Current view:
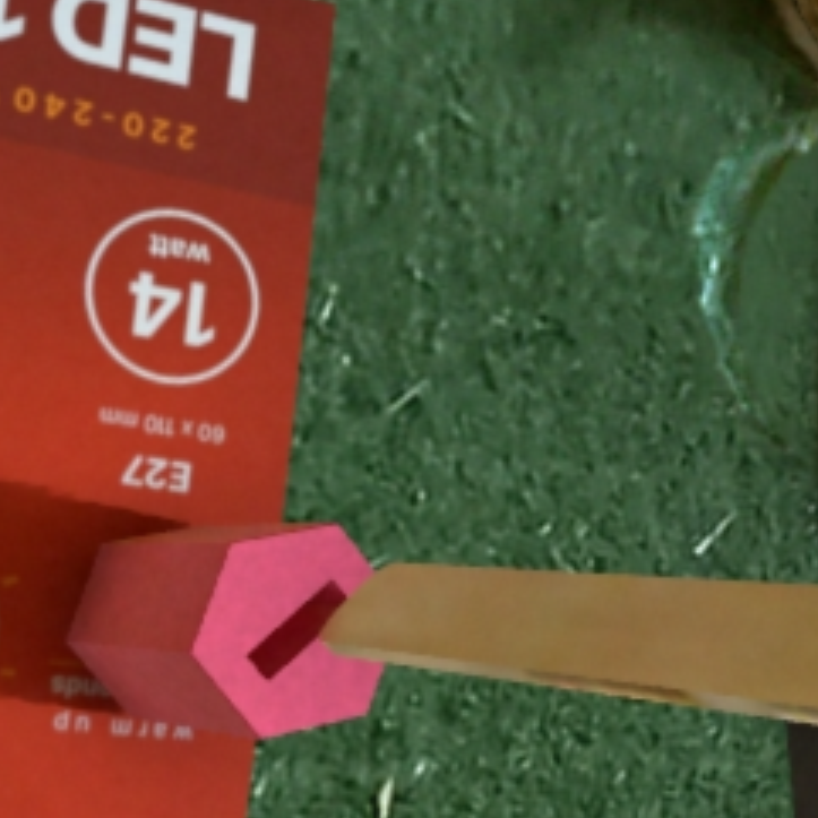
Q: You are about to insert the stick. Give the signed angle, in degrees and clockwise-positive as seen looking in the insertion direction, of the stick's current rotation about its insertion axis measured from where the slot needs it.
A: -6°
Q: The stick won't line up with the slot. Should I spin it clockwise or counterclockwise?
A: Spin it 6° clockwise.
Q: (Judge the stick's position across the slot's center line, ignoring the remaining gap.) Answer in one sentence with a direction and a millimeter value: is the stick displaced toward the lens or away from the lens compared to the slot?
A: It is displaced 2 mm toward the lens.
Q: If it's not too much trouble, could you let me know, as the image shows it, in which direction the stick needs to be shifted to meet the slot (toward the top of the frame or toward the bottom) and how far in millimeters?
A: Toward the bottom of the frame, 2 mm
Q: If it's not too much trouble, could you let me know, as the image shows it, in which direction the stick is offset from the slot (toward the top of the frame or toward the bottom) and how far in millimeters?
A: Toward the top of the frame, 2 mm
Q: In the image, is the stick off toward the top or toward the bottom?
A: Top
